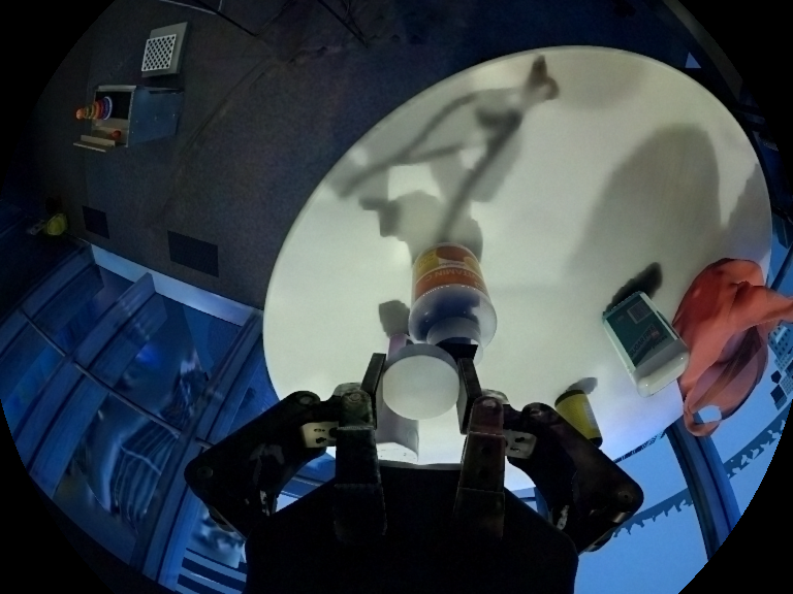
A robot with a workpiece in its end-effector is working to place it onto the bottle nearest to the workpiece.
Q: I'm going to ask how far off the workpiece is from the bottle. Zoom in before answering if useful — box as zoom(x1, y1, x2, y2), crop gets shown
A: zoom(310, 260, 530, 480)
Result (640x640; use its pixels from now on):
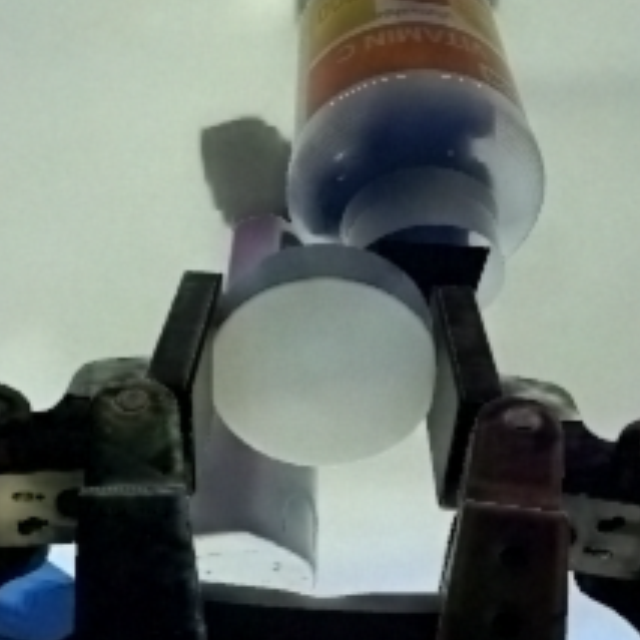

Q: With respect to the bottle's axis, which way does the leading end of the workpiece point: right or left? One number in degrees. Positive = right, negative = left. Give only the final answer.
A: -2

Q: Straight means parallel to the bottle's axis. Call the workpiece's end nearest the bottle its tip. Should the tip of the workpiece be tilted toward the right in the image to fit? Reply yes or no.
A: yes

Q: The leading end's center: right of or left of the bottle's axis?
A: Left

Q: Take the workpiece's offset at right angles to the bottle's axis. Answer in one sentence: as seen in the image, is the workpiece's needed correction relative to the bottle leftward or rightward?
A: Its needed correction is rightward.

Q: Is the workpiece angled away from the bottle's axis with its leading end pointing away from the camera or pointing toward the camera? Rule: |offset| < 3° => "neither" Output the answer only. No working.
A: Away
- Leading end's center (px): (323, 342)
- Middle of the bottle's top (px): (426, 281)
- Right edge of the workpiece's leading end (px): (433, 334)
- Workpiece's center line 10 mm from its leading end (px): (323, 372)
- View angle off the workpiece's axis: 32°
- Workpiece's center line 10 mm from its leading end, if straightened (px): (322, 387)
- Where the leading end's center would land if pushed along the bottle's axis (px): (324, 279)
